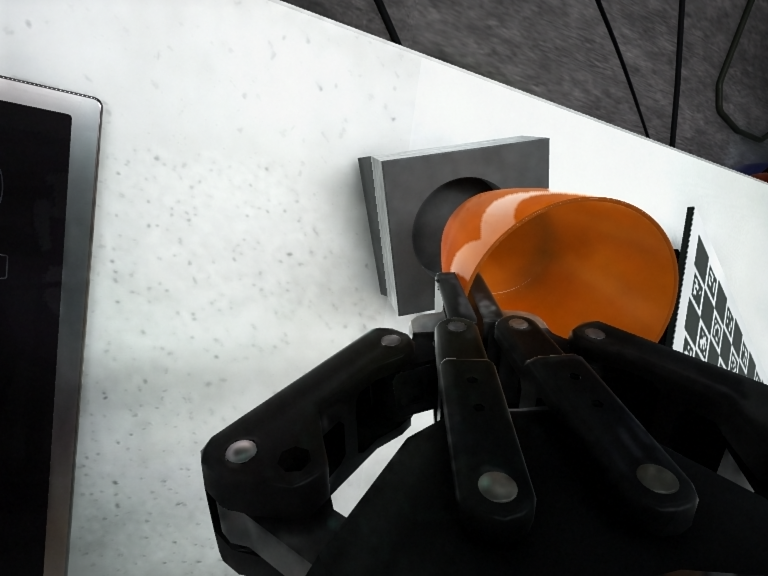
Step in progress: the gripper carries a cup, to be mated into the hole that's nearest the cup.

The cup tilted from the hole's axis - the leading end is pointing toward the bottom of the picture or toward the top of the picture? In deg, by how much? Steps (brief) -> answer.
Leading end at [489, 240]
50 mm back along its center line: [533, 279]
If it were straight, that would be at [539, 271]
The difference has a component of 7.9 px toward the bottom of the picture
At about 2.44 px/mm, that's 7.9 / 2.44 = 3.2 mm
Its rear end leans asin(3.2 / 50) = 4° that way, so its leading end points toward the top of the picture
=> 4 degrees up
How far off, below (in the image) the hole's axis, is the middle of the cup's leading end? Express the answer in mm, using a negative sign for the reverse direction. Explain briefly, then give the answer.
Leading end at [489, 240], hole at [465, 232]
Gap along the axis ≈ 26.6 mm
Pushed straight in, it lands at [470, 228]
Its miss has a component of 3.9 px toward the top of the picture
Scale that way ≈ 1.83 px/mm
Offset = 3.9 / 1.83 = 2.1 mm
=> -2.1
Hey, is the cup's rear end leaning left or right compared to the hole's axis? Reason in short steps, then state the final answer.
Leading end at [489, 240]
50 mm back along its center line: [533, 279]
If it were straight, that would be at [539, 271]
The difference has a component of 4.7 px left
At about 2.37 px/mm, that's 4.7 / 2.37 = 2.0 mm
Its rear end leans asin(2.0 / 50) = 2° that way, so its leading end points right
=> left
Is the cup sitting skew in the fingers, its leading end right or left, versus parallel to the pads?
left
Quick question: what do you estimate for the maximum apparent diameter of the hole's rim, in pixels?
112
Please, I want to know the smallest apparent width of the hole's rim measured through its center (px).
100
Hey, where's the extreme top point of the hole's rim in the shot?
[468, 176]
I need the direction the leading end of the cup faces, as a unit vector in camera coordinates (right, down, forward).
[-0.15, -0.39, 0.91]
